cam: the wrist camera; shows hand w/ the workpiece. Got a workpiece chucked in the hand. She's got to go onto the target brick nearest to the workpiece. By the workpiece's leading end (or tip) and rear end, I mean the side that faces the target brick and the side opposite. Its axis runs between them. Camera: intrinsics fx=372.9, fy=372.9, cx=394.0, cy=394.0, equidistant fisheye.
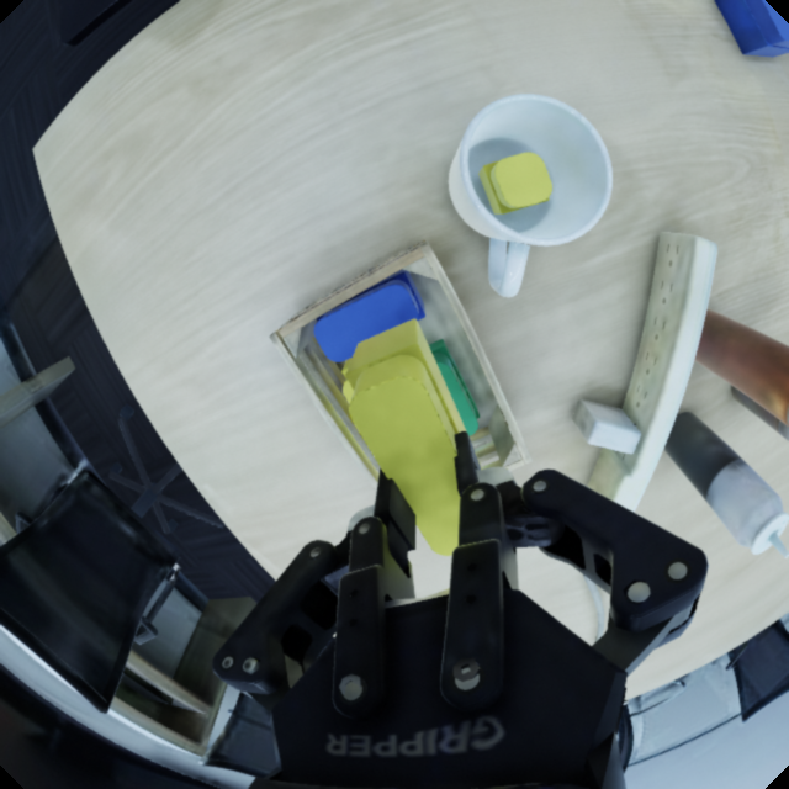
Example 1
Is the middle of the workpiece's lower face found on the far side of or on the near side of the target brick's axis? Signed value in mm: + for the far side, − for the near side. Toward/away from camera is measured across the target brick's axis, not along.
-24.2

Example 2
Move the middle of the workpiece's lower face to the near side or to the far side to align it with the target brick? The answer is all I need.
far side

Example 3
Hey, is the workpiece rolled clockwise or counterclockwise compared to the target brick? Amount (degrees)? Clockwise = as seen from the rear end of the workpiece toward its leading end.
clockwise, 4 degrees

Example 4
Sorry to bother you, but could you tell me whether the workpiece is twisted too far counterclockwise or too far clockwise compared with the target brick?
Clockwise

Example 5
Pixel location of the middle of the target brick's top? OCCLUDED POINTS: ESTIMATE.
(446, 405)

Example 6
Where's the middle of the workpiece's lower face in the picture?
(425, 410)

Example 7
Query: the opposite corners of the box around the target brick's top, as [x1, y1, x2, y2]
[411, 363, 477, 442]

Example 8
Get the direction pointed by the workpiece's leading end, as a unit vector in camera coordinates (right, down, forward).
[0.04, -0.44, 0.90]

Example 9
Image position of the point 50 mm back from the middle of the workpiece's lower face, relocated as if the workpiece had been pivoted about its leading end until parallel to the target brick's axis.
(426, 468)

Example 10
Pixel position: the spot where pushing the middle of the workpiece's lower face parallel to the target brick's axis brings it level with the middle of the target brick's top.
(423, 373)

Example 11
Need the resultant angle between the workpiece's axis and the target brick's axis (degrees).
2 degrees
